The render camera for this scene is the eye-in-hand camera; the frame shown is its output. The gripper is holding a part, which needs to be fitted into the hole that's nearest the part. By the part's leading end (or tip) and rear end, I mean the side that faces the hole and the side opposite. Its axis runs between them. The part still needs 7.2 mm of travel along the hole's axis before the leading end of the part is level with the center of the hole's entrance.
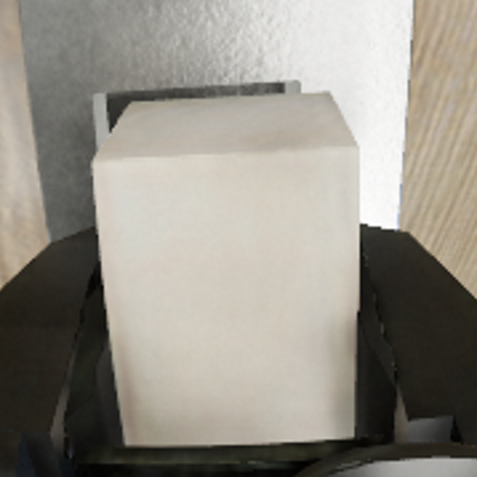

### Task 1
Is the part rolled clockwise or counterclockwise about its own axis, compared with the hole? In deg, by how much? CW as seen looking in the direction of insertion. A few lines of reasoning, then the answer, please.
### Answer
Across its leading end, its midline runs from (143,289) to (332,283)
Matched to the hole, that would run from (143,288) to (332,284)
So it's rolled about 1° counterclockwise
Answer: Counterclockwise, 1 degree

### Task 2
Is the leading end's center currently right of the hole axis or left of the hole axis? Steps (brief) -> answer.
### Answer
Leading end at (237,287), hole at (204,263)
Gap along the axis ≈ 7.2 mm
Pushed straight in, it lands at (233,261)
Its miss has a component of 29.4 px right
Scale that way ≈ 6.1 px/mm
Offset = 29.4 / 6.1 = 4.8 mm
Answer: Right

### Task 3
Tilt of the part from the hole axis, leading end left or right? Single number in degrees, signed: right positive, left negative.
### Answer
4

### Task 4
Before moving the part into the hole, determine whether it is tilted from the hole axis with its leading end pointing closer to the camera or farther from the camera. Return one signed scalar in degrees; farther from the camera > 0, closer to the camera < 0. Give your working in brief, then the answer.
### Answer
Leading end at (237,287)
20 mm back along its center line: (236,351)
If it were straight, that would be at (250,373)
The difference has a component of 22.0 px closer to the camera
At about 5.4 px/mm, that's 22.0 / 5.4 = 4.1 mm
Its rear end leans asin(4.1 / 20) = 12° that way, so its leading end points farther from the camera
Answer: 12
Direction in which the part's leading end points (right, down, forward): [-0.05, -0.15, 0.99]
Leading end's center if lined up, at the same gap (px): (206,289)
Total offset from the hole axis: 4.8 mm
